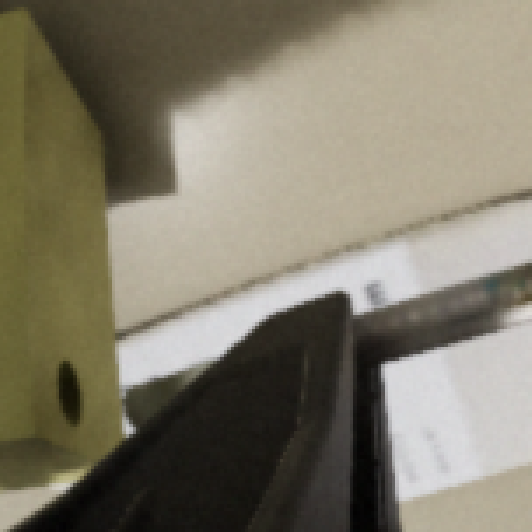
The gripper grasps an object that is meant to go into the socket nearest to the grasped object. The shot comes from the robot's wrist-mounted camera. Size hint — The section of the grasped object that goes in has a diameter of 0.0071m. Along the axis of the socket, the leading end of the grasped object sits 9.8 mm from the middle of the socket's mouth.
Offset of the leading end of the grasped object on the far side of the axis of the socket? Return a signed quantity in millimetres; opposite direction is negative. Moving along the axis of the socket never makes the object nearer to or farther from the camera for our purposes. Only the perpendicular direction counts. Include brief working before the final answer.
Leading end at (138, 409), socket at (70, 393)
Gap along the axis ≈ 9.8 mm
Pushed straight in, it lands at (77, 419)
Its miss has a component of 2.6 px further from the camera
Scale that way ≈ 2.09 px/mm
Offset = 2.6 / 2.09 = 1.2 mm
Final answer: +1.2
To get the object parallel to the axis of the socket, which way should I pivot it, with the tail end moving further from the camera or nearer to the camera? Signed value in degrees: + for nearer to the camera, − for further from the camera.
-20
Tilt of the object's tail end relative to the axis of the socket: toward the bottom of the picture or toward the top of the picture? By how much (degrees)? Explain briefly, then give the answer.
Leading end at (138, 409)
50 mm back along its center line: (460, 312)
If it were straight, that would be at (469, 356)
The difference has a component of 44.0 px toward the top of the picture
At about 7.32 px/mm, that's 44.0 / 7.32 = 6.0 mm
Its tail end leans asin(6.0 / 50) = 7° that way, so its leading end points toward the bottom of the picture
Final answer: up, 7 degrees
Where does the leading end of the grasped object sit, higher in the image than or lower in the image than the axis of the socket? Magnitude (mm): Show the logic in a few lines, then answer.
Leading end at (138, 409), socket at (70, 393)
Gap along the axis ≈ 9.8 mm
Pushed straight in, it lands at (77, 419)
Its miss has a component of 26.6 px toward the bottom of the picture
Scale that way ≈ 6.58 px/mm
Offset = 26.6 / 6.58 = 4.0 mm
Final answer: lower, 4.0 mm
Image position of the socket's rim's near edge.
(59, 394)
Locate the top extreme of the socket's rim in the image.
(65, 359)
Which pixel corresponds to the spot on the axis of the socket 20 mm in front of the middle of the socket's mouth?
(198, 371)
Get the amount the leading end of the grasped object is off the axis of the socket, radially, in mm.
4.2 mm
